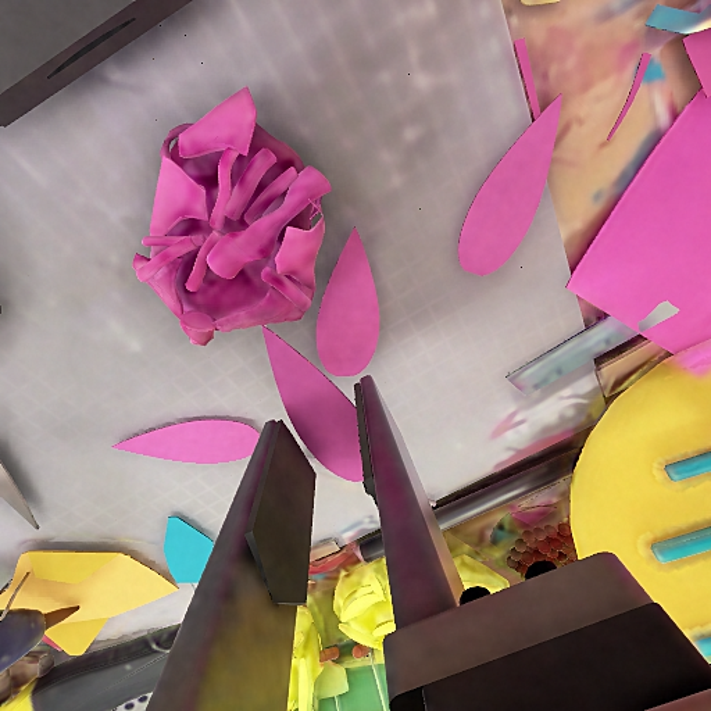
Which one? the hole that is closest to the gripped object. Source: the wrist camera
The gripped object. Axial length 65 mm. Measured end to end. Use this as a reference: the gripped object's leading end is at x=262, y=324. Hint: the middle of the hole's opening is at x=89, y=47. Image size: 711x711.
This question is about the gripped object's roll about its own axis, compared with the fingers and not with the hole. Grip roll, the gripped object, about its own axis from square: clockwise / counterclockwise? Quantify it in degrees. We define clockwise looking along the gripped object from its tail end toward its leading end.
22° counterclockwise
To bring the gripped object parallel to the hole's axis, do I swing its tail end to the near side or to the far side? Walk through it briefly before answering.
Leading end at x=262, y=324
50 mm back along its center line: x=343, y=449
If it were straight, that would be at x=344, y=457
The difference has a component of 6.1 px to the far side
At about 1.36 px/mm, that's 6.1 / 1.36 = 4.5 mm
Its tail end leans asin(4.5 / 50) = 5° that way, so its leading end points to the near side
Final answer: near side
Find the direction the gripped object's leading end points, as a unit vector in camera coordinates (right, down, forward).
[-0.47, -0.81, -0.35]
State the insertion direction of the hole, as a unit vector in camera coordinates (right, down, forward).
[-0.47, -0.84, -0.26]
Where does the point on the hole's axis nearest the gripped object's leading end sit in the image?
x=261, y=325
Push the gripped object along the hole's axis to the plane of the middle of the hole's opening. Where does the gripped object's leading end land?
x=90, y=47
